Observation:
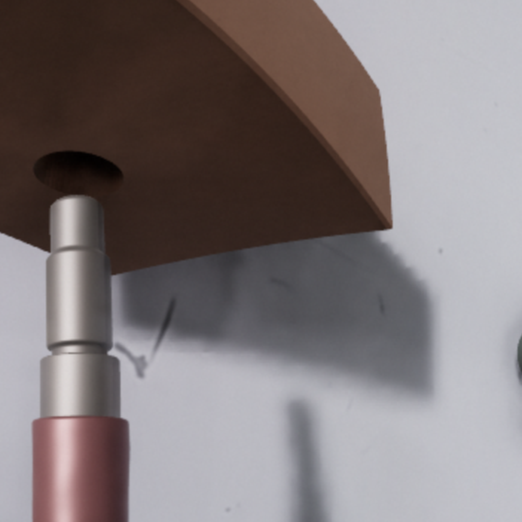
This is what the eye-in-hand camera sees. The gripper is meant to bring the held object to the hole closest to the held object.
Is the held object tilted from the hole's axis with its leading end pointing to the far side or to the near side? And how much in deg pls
Near side, 1°

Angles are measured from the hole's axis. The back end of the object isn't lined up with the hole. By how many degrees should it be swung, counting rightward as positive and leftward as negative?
-9°

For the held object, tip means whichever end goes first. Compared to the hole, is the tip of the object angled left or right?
Left.

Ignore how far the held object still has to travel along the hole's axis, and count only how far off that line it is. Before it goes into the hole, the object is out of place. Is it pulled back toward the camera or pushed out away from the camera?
Pulled back

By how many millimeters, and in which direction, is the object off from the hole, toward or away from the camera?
5 mm toward the camera

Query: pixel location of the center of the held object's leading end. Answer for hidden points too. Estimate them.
(76, 204)

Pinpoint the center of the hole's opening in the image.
(78, 175)

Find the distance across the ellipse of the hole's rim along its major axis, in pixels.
92 px

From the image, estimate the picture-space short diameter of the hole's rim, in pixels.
44 px

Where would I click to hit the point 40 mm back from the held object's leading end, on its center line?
(80, 469)

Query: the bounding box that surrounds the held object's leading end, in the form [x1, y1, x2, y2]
[49, 192, 103, 214]

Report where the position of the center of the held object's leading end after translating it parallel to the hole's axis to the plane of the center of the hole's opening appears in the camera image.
(82, 160)

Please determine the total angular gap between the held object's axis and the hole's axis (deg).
9°
